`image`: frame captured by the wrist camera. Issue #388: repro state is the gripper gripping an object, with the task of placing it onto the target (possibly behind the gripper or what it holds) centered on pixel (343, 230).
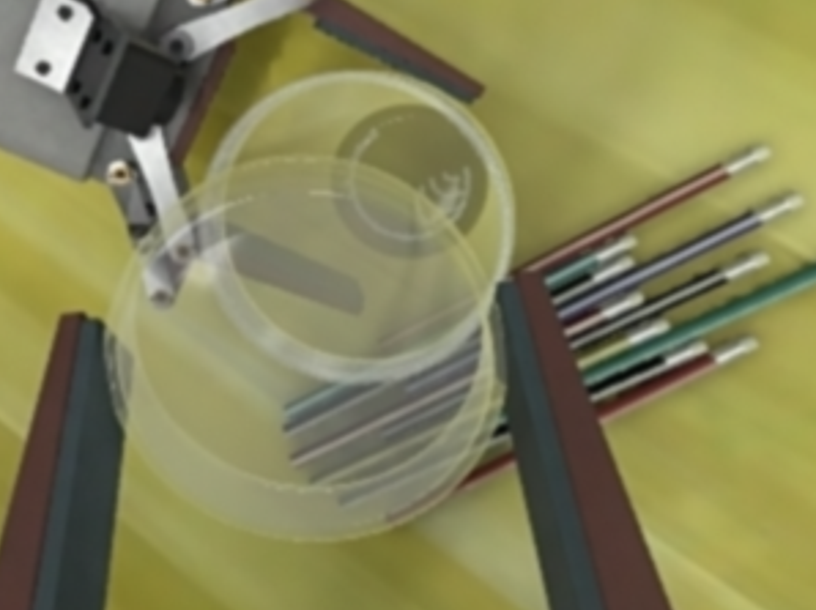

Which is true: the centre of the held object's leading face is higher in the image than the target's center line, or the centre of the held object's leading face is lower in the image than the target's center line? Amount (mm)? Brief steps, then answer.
Leading end at [304, 334], target at [343, 230]
Gap along the axis ≈ 11.7 mm
Pushed straight on, it lands at [316, 319]
Its miss has a component of 90.1 px toward the bottom of the picture
Scale that way ≈ 4.68 px/mm
Offset = 90.1 / 4.68 = 19.3 mm
So: lower, 19.3 mm
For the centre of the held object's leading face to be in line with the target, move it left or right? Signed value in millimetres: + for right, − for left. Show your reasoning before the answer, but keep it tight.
Leading end at [304, 334], target at [343, 230]
Gap along the axis ≈ 11.7 mm
Pushed straight on, it lands at [316, 319]
Its miss has a component of 26.5 px left
Scale that way ≈ 4.68 px/mm
Offset = 26.5 / 4.68 = 5.7 mm
So: 5.7
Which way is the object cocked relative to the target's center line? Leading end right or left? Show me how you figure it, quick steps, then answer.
Leading end at [304, 334]
10 mm back along its center line: [300, 359]
If it were straight, that would be at [291, 350]
The difference has a component of 8.9 px right
At about 5.39 px/mm, that's 8.9 / 5.39 = 1.7 mm
Its back end leans asin(1.7 / 10) = 10° that way, so its leading end points left
So: left
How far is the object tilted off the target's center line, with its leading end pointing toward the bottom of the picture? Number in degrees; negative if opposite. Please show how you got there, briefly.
Leading end at [304, 334]
10 mm back along its center line: [300, 359]
If it were straight, that would be at [291, 350]
The difference has a component of 8.2 px toward the bottom of the picture
At about 5.39 px/mm, that's 8.2 / 5.39 = 1.5 mm
Its back end leans asin(1.5 / 10) = 9° that way, so its leading end points toward the top of the picture
So: -9
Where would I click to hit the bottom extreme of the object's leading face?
[305, 493]
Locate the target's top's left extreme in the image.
[195, 225]
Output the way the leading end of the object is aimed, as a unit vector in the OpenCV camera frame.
[0.10, -0.23, 0.97]
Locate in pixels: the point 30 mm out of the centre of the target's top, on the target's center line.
[312, 254]
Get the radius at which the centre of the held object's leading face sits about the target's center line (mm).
20.1 mm
